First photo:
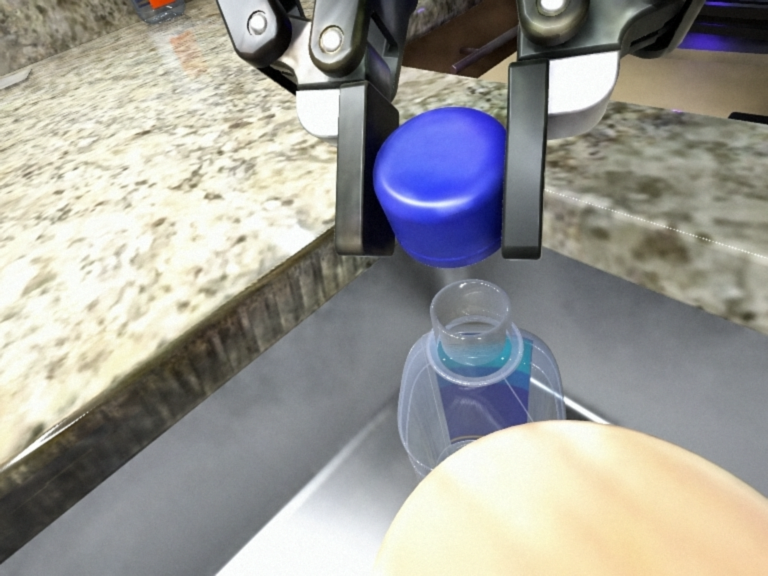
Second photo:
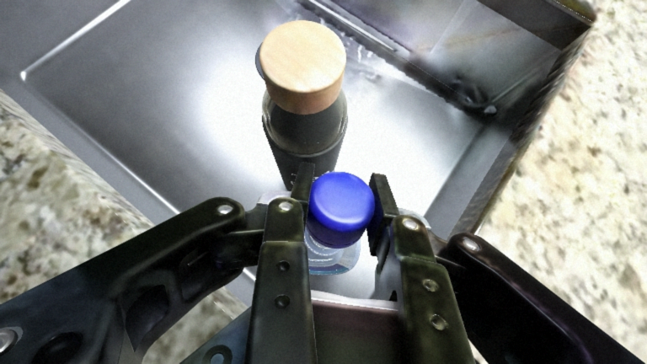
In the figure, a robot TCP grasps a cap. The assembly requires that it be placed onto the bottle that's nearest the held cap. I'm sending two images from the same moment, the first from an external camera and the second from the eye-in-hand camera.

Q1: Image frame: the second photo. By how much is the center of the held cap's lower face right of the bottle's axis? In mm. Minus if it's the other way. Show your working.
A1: Lower end at [335, 218], bottle at [327, 229]
Gap along the axis ≈ 38.4 mm
Pushed straight on, it lands at [329, 226]
Its miss has a component of 2.2 px right
Scale that way ≈ 1.54 px/mm
Offset = 2.2 / 1.54 = 1.4 mm
Answer: 1.4
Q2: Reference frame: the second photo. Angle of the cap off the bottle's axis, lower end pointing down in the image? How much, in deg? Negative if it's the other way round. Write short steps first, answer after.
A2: Lower end at [335, 218]
20 mm back along its center line: [341, 198]
If it were straight, that would be at [339, 212]
The difference has a component of 14.2 px up in the image
At about 2.29 px/mm, that's 14.2 / 2.29 = 6.2 mm
Its upper end leans asin(6.2 / 20) = 18° that way, so its lower end points down in the image
Answer: 18
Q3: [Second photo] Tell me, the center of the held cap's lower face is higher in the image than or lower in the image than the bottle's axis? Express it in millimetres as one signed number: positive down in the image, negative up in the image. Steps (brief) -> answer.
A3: Lower end at [335, 218], bottle at [327, 229]
Gap along the axis ≈ 38.4 mm
Pushed straight on, it lands at [329, 226]
Its miss has a component of 3.7 px up in the image
Scale that way ≈ 1.56 px/mm
Offset = 3.7 / 1.56 = 2.4 mm
Answer: -2.4
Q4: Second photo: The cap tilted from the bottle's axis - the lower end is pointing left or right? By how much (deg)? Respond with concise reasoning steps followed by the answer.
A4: Lower end at [335, 218]
20 mm back along its center line: [341, 198]
If it were straight, that would be at [339, 212]
The difference has a component of 2.9 px right
At about 2.3 px/mm, that's 2.9 / 2.3 = 1.3 mm
Its upper end leans asin(1.3 / 20) = 4° that way, so its lower end points left
Answer: 4° left
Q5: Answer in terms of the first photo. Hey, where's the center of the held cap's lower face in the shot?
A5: [454, 213]
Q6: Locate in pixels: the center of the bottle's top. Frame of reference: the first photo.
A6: [470, 307]
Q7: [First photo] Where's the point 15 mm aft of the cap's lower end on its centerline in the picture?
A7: [443, 175]
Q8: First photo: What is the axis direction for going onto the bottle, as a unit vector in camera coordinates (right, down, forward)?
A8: [0.20, 0.69, 0.70]
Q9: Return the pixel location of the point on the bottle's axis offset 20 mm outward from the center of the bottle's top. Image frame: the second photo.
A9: [329, 226]
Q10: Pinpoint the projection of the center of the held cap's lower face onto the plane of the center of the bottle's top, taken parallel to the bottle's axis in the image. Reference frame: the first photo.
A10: [465, 313]
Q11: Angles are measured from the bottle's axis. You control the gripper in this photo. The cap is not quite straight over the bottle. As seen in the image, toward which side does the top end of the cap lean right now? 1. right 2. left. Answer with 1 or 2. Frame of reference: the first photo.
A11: 2
